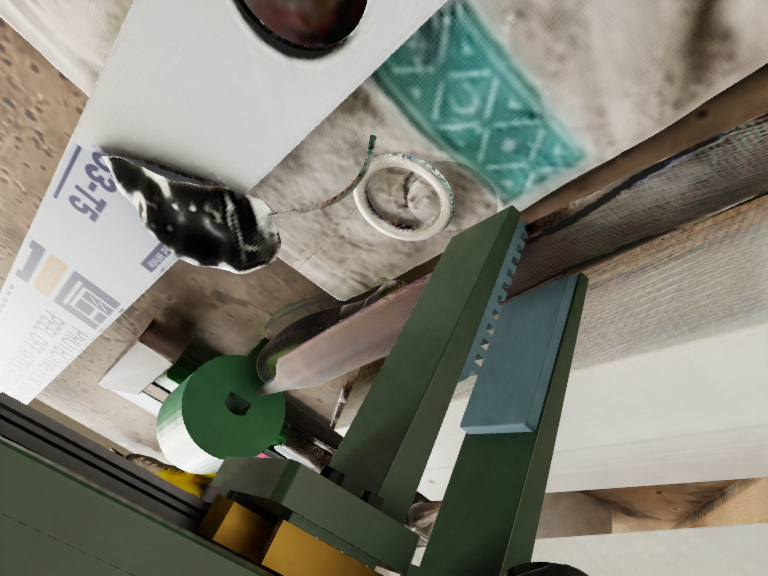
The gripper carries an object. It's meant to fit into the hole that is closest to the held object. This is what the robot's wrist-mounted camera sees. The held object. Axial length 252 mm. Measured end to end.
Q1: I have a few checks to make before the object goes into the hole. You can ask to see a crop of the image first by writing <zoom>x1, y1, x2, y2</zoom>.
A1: <zoom>200, 350, 300, 450</zoom>
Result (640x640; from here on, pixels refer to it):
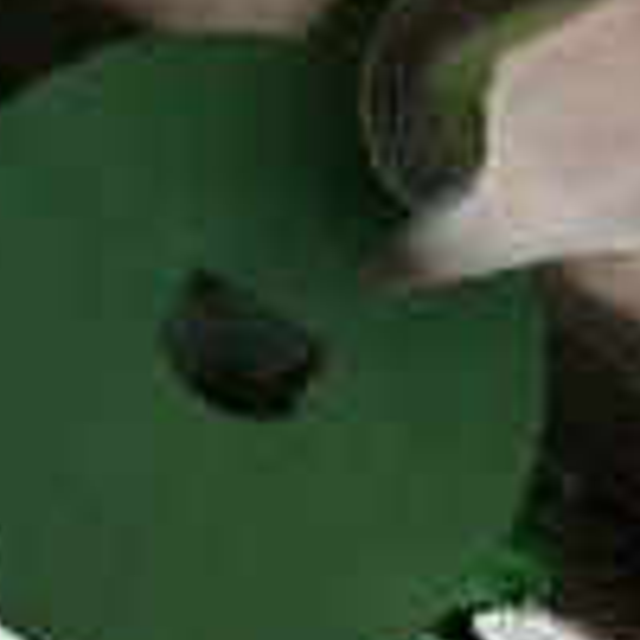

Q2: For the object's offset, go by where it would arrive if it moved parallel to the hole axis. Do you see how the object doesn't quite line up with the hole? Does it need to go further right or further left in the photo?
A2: It needs to go further left.

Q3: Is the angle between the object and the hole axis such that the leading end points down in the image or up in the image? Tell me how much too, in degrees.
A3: up, 5°

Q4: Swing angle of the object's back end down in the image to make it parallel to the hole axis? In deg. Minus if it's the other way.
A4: -5

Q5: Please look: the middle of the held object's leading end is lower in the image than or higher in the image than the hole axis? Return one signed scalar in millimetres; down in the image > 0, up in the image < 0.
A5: -2.6

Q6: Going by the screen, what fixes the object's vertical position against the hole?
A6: Bring it lower

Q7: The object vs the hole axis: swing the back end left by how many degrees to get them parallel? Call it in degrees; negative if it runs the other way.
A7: -1
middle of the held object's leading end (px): [367, 279]
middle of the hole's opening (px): [236, 354]
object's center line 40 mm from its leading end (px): [570, 187]
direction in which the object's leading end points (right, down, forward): [-0.57, 0.33, 0.75]
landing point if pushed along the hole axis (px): [283, 332]
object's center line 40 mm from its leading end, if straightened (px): [582, 145]
